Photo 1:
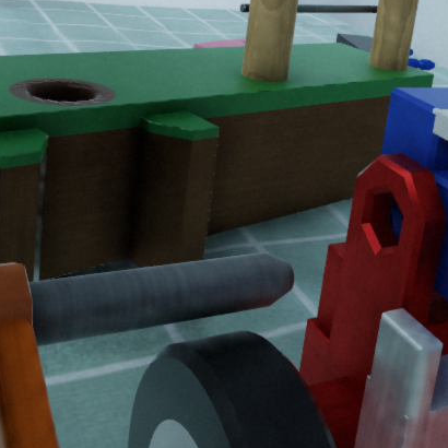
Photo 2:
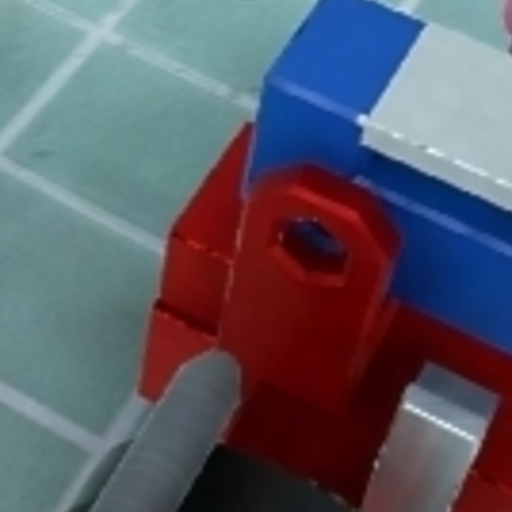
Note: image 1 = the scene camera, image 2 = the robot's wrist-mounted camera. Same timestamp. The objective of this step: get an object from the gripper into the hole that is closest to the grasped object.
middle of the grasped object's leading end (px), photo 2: (223, 361)
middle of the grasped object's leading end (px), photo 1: (288, 275)
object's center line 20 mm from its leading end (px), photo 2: (146, 490)
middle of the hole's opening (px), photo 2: (309, 252)
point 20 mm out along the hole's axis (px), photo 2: (235, 373)
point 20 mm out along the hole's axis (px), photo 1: (265, 234)
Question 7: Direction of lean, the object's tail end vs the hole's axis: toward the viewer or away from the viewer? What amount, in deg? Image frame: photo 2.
toward, 1°
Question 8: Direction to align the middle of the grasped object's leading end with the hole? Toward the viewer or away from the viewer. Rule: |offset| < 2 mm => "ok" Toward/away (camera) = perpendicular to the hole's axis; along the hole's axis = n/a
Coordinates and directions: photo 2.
toward
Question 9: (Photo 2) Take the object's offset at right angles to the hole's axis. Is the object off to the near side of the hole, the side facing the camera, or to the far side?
far
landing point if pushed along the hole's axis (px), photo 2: (270, 286)
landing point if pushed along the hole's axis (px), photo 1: (359, 264)
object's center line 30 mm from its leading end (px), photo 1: (82, 306)
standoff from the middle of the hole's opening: 0.013 m
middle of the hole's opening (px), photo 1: (381, 220)
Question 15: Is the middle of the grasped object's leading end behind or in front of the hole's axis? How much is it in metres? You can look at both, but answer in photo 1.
behind, 0.008 m
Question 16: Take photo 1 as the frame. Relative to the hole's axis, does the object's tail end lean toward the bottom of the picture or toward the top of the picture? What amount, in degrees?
0°
